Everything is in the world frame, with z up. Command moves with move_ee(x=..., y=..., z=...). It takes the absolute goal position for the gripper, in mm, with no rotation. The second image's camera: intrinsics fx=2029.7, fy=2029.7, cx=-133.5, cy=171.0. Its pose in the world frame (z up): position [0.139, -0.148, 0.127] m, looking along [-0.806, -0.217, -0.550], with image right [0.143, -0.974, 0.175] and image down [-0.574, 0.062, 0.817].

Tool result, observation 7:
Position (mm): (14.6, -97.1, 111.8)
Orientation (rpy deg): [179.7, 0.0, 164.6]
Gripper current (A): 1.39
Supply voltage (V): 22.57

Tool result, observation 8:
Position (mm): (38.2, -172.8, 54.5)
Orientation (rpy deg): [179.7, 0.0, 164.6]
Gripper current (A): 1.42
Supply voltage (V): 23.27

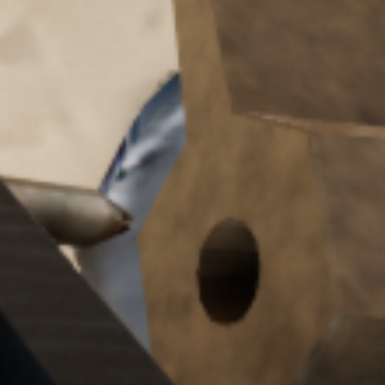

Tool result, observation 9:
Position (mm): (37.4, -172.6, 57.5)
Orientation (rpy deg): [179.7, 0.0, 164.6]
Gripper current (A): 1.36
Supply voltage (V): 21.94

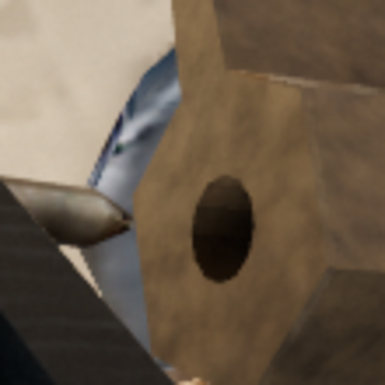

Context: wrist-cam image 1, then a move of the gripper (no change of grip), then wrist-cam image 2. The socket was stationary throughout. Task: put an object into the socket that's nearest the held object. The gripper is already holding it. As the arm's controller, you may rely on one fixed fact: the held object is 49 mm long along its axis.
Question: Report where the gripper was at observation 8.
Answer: (38.2, -172.8, 54.5)
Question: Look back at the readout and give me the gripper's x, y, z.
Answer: (37.4, -172.6, 57.5)
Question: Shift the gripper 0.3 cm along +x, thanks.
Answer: move_ee(x=40.4, y=-172.6, z=57.5)
